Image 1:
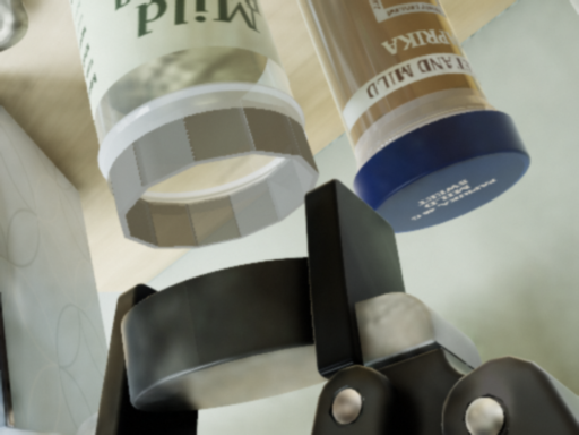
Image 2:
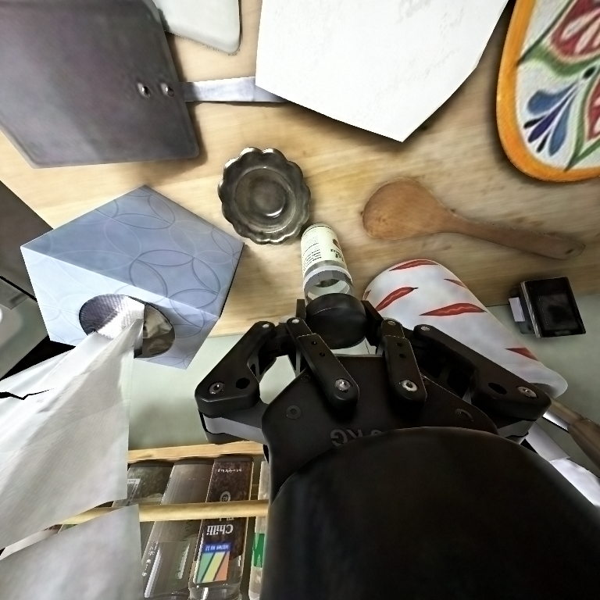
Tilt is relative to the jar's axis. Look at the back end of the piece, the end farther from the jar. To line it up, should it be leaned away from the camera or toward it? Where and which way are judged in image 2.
Away

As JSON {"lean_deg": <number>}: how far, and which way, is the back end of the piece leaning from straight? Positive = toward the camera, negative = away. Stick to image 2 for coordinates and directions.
{"lean_deg": 4.2}

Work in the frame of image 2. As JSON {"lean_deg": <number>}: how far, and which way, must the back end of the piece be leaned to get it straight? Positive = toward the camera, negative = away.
{"lean_deg": -4.2}
